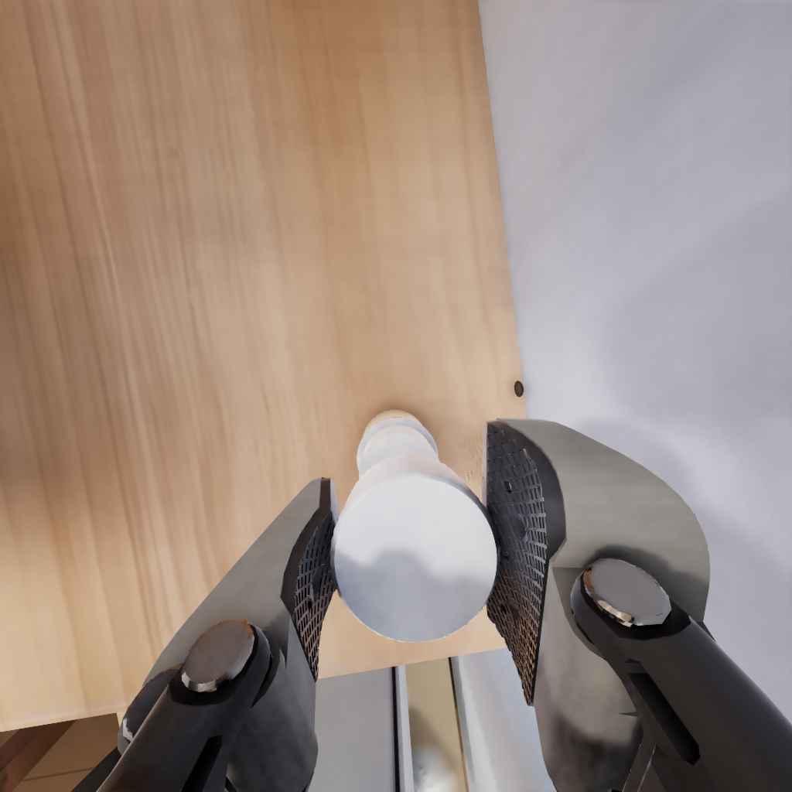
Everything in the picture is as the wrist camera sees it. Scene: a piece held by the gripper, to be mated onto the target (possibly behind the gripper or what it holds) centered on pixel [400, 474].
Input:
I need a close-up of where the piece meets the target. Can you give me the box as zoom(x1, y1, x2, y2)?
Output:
zoom(310, 410, 530, 630)
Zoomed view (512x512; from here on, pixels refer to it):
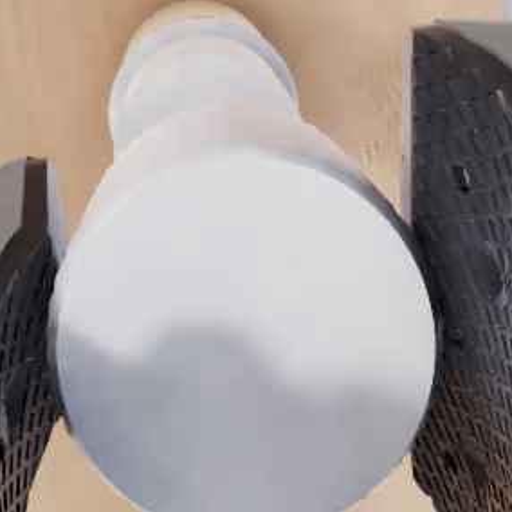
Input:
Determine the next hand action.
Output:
Swing the piece's back end 4 degrees away from the viewer, pivoting on its leading end. Shift the piece 2.9 mm toward the viewer. Then slide it straight on.
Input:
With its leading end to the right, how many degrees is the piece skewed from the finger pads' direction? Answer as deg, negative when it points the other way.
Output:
-3
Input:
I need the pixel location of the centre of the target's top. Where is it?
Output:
(210, 150)
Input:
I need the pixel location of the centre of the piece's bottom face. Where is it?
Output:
(232, 251)
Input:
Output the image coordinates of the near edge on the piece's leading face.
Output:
(205, 104)
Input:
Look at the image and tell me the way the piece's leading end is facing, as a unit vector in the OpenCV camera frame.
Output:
[-0.01, 0.02, 1.00]
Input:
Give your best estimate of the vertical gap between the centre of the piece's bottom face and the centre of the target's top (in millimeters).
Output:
32.8
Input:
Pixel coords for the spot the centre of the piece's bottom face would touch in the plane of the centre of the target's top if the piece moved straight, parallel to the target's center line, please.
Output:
(216, 167)
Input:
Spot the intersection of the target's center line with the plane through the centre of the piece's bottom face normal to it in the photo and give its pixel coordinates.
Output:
(224, 229)
